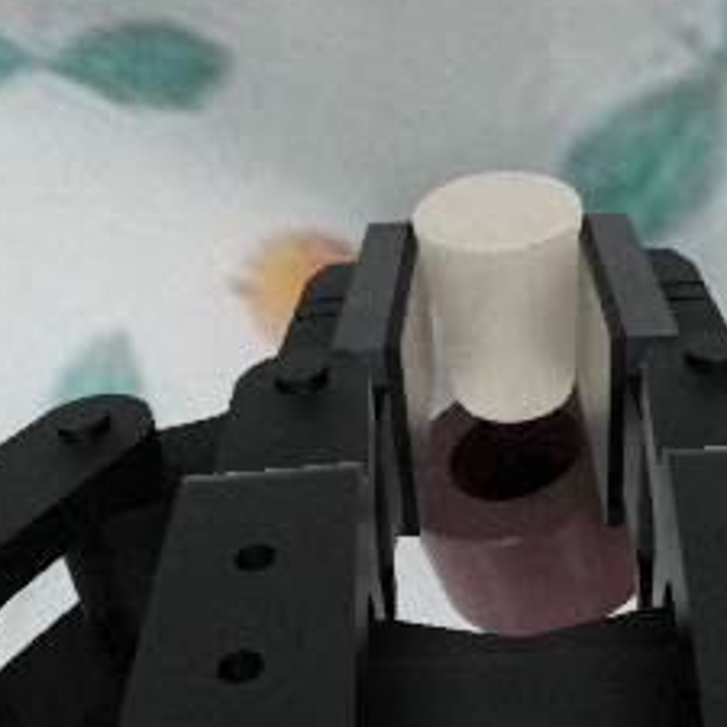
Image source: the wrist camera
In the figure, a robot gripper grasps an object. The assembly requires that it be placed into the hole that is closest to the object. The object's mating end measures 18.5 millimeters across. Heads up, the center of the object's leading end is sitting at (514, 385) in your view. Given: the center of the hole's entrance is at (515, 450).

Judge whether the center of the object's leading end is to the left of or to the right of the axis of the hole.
right

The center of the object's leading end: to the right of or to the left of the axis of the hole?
right

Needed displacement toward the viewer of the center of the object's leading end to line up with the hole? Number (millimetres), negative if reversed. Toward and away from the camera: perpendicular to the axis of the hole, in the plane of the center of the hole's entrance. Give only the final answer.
0.6

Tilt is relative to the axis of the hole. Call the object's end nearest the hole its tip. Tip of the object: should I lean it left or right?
Right.

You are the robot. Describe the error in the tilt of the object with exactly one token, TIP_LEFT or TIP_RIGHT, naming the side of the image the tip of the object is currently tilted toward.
TIP_LEFT

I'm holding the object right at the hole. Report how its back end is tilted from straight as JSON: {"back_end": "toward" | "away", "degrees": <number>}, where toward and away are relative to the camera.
{"back_end": "toward", "degrees": 4}

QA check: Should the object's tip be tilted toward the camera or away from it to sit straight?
The tip should be tilted 4° toward the camera.

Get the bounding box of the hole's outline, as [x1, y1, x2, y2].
[448, 405, 584, 500]

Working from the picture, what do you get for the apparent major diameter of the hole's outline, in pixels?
141 px

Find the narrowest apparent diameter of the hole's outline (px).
88 px

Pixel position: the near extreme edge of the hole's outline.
(530, 494)

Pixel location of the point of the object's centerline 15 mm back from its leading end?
(504, 290)

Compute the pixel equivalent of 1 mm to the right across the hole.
7.2

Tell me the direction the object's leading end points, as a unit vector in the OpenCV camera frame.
[0.09, 0.77, 0.64]

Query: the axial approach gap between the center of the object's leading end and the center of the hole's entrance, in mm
10.0 mm

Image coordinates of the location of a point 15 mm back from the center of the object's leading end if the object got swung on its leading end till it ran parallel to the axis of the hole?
(481, 292)

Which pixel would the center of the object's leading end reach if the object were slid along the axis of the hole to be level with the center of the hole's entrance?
(533, 441)
